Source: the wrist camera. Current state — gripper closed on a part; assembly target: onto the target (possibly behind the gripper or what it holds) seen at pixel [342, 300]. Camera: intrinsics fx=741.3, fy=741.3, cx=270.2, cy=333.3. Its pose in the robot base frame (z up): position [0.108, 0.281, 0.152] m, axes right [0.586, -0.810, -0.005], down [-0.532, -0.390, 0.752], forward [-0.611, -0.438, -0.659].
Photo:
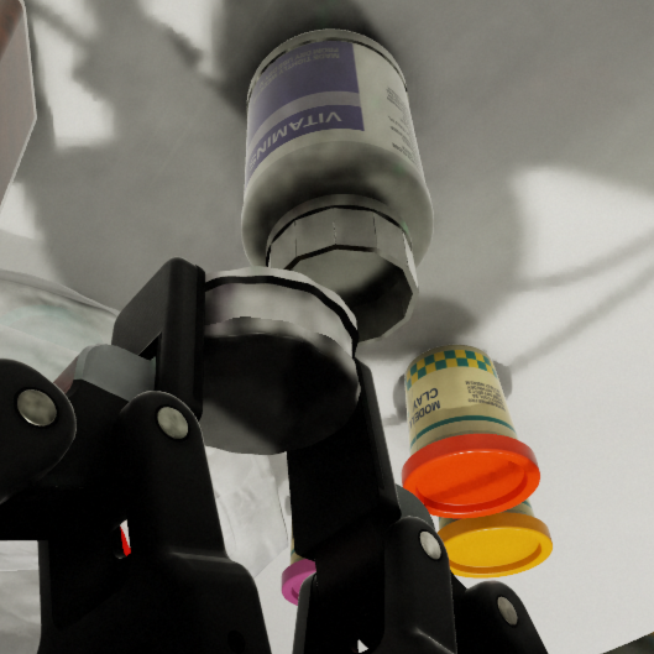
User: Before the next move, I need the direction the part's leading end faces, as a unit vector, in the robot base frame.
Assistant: [0.01, -0.01, -1.00]
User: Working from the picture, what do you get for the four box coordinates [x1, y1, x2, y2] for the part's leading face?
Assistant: [156, 266, 357, 398]
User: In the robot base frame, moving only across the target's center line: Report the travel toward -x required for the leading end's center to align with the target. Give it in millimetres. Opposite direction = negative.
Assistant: -3.9
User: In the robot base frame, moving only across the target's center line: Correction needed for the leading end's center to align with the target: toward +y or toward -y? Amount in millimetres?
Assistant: -y, 20.3 mm
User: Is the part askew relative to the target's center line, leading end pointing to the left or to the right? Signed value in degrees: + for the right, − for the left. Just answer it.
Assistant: 1
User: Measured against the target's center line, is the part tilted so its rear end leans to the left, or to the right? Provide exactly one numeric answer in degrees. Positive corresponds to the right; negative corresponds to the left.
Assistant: -1
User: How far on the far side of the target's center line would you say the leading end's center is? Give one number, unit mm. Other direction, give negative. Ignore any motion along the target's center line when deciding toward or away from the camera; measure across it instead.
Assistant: -9.7
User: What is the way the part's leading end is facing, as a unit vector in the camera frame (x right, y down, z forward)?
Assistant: [0.02, -0.75, 0.66]
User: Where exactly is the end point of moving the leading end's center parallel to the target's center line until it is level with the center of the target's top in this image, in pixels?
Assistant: [258, 272]
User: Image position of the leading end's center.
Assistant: [256, 339]
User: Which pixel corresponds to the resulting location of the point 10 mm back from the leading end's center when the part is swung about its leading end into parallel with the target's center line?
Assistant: [255, 379]
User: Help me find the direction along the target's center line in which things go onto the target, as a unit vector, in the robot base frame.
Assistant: [0.00, 0.00, -1.00]
